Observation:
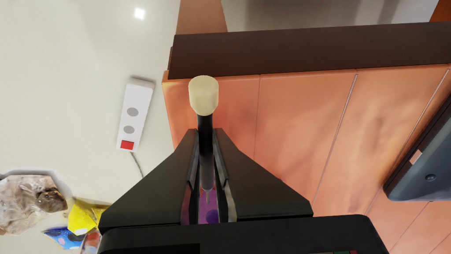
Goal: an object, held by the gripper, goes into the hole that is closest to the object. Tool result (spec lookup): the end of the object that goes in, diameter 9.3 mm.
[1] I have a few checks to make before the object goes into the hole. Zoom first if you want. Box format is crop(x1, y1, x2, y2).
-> crop(150, 154, 250, 254)
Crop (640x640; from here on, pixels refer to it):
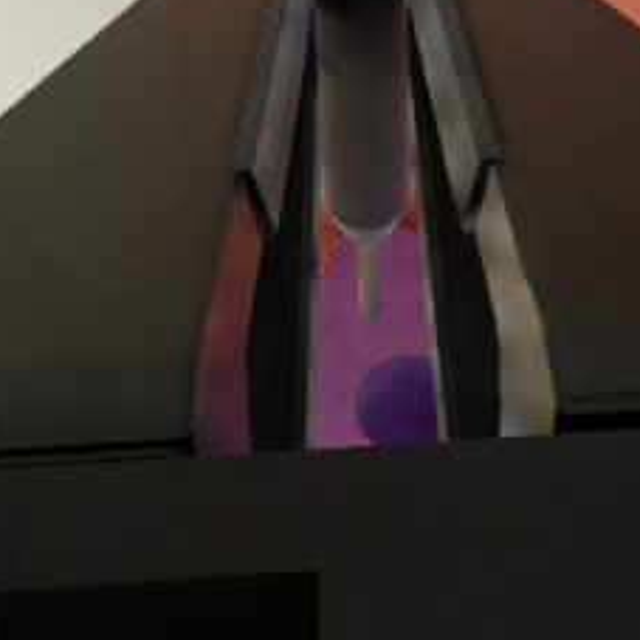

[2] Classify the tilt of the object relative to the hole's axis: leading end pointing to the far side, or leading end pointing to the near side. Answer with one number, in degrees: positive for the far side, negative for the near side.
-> 8

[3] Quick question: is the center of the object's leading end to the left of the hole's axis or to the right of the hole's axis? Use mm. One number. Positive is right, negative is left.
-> -4.2

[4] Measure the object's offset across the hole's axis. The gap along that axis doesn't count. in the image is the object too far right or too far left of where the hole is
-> too far left

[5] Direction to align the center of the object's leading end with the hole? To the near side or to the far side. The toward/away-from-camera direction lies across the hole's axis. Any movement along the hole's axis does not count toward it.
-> Near side

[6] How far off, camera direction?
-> 2.0 mm too far from the camera.

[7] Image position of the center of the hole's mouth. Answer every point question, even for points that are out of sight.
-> [409, 403]

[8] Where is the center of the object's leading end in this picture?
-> [371, 320]

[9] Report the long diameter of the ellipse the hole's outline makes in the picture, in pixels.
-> 112 px

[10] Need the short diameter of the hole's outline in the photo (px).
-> 100 px

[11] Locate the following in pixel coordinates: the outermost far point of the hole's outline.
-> [408, 354]

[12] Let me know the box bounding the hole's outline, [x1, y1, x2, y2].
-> [353, 354, 465, 455]

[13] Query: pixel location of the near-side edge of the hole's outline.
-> [411, 455]

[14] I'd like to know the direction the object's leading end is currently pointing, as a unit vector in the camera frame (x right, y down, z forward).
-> [-0.03, 0.66, 0.75]

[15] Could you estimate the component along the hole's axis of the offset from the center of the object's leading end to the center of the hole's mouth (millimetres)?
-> 14.1 mm

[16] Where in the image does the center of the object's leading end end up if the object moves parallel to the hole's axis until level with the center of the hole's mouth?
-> [373, 390]

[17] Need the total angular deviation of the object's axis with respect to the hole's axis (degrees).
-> 8°
